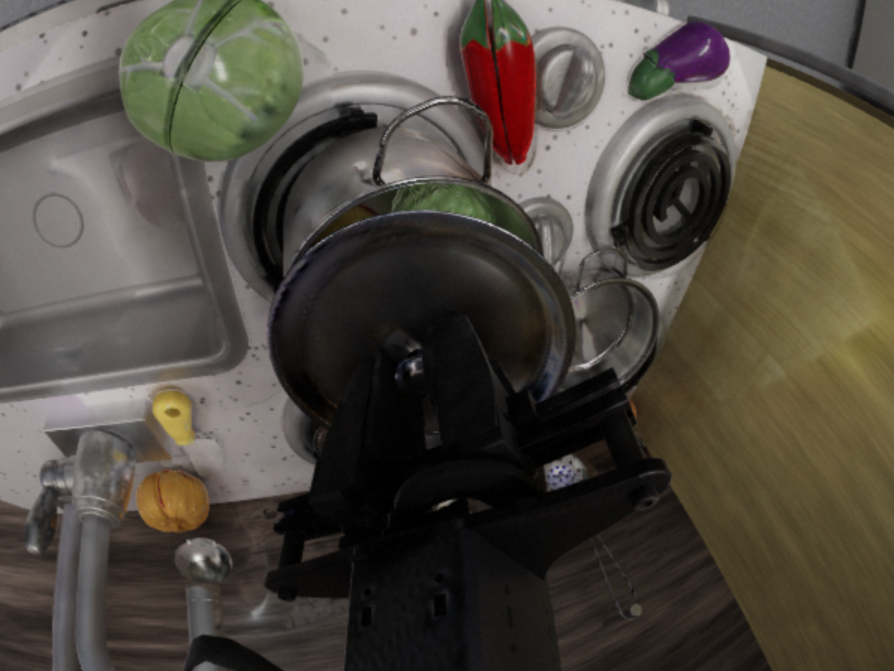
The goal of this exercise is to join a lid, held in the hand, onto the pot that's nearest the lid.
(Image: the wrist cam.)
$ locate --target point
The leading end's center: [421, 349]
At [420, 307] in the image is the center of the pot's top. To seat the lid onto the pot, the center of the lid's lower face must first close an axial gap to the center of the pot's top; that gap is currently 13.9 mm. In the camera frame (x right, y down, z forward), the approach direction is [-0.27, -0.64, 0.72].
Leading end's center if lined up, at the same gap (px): [433, 335]
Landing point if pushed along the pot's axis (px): [410, 321]
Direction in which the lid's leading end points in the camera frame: [0.00, -0.57, 0.82]
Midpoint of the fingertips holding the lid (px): [424, 363]
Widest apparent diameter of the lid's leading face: 262 px
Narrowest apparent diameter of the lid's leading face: 208 px
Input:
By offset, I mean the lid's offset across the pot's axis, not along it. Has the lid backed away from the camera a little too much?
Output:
Yes
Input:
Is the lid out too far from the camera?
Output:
Yes
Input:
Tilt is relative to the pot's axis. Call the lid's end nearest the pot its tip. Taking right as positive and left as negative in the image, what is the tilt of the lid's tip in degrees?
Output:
13°
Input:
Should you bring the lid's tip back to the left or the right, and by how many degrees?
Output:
The left, 13°
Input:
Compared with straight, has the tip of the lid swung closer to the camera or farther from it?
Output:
farther
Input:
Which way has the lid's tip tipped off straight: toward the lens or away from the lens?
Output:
Away from the lens, by 11°.
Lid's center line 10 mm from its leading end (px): [421, 370]
